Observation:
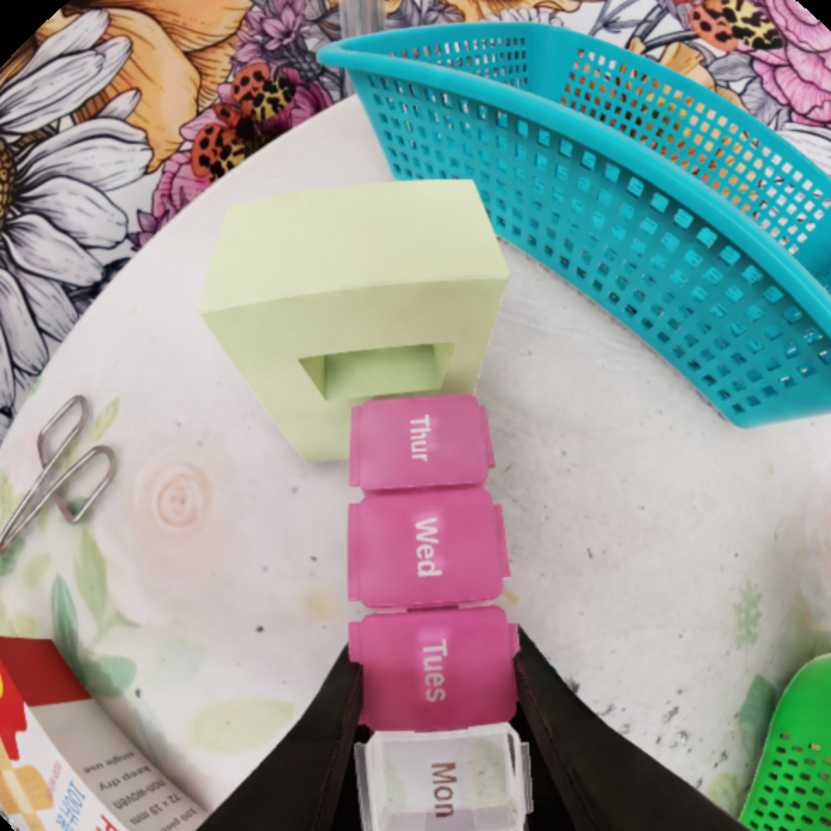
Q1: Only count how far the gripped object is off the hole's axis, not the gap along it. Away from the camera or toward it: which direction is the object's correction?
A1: Toward the camera.

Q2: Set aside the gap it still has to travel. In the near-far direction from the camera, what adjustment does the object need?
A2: Move it nearer the camera.

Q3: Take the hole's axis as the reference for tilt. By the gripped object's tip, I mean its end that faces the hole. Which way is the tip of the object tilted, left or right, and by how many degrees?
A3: Right, 4 degrees

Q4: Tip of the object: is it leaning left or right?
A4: Right.

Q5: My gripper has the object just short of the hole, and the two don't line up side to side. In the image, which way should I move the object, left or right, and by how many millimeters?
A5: Left, 10 mm

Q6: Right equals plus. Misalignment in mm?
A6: 10 mm

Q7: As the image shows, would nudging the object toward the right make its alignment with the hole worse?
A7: Yes

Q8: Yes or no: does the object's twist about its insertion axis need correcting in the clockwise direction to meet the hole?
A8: Yes

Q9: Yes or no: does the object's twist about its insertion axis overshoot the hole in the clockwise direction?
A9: No

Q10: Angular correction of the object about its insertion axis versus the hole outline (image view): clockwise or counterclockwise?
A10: clockwise

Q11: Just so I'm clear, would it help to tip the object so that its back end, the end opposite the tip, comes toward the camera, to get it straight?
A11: No
